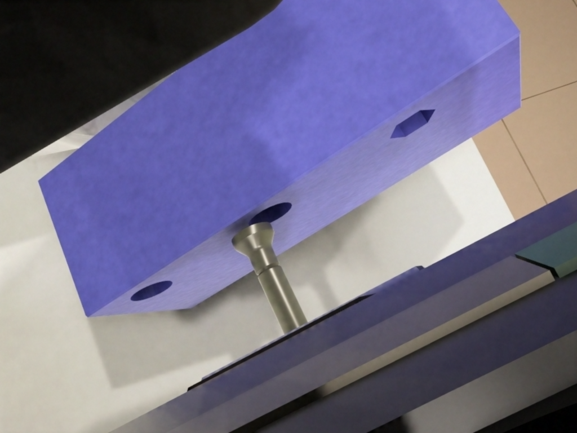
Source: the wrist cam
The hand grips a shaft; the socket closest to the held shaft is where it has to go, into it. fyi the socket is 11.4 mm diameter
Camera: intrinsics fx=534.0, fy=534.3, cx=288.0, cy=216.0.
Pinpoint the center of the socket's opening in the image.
(270, 215)
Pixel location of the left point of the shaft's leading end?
(230, 240)
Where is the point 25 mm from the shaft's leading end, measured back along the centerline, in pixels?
(295, 328)
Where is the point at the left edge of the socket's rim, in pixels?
(248, 225)
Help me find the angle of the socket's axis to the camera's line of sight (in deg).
72.1°
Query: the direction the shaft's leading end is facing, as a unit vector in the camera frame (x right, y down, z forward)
[-0.43, -0.85, 0.32]
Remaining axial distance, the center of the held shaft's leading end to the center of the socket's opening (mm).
2 mm
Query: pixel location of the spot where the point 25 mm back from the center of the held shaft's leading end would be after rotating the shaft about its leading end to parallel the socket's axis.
(296, 328)
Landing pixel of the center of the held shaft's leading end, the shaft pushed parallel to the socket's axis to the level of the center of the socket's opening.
(247, 225)
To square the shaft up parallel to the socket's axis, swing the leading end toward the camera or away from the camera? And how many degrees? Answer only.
Toward, 1.5°
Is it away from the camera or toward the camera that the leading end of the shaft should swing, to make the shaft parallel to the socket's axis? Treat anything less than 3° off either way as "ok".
ok
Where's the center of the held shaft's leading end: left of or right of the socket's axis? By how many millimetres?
Left, 6 mm
